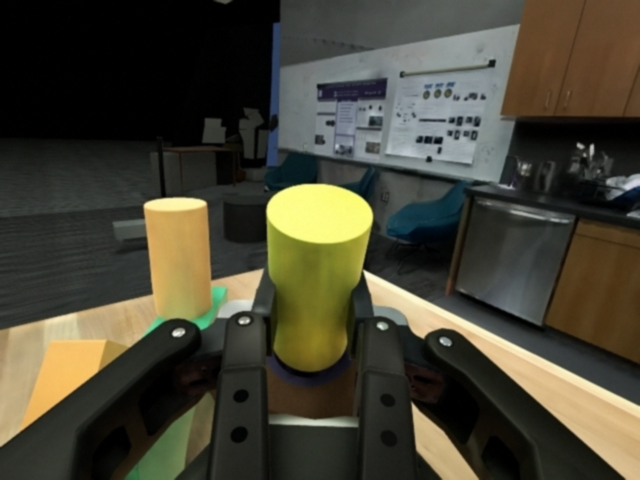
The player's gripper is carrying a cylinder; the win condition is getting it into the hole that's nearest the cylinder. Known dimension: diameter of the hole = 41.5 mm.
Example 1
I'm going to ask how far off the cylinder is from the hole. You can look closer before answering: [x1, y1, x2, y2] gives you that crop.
[150, 80, 460, 390]
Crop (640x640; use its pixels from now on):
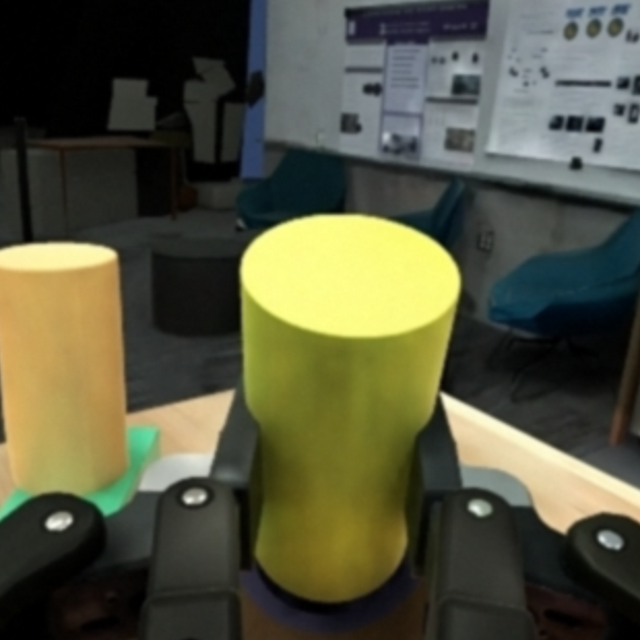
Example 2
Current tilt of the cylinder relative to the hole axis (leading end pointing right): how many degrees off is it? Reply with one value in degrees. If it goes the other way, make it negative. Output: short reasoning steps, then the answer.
Leading end at (330,528)
50 mm back along its center line: (344,376)
If it were straight, that would be at (307,378)
The difference has a component of 36.2 px right
At about 5.11 px/mm, that's 36.2 / 5.11 = 7.1 mm
Its back end leans asin(7.1 / 50) = 8° that way, so its leading end points left
So: -8
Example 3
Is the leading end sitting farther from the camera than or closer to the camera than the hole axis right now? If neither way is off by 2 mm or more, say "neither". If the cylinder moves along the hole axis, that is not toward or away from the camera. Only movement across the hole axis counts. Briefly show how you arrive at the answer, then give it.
Leading end at (330,528), hole at (332,535)
Gap along the axis ≈ 6.7 mm
Pushed straight in, it lands at (332,544)
Its miss has a component of 8.9 px closer to the camera
Scale that way ≈ 3.47 px/mm
Offset = 8.9 / 3.47 = 2.6 mm
So: closer
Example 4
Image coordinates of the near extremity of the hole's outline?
(344,613)
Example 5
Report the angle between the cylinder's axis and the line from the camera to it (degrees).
35°
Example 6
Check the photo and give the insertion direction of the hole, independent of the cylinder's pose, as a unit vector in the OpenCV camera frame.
[0.07, 0.77, 0.63]
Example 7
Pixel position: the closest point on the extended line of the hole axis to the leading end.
(329,519)
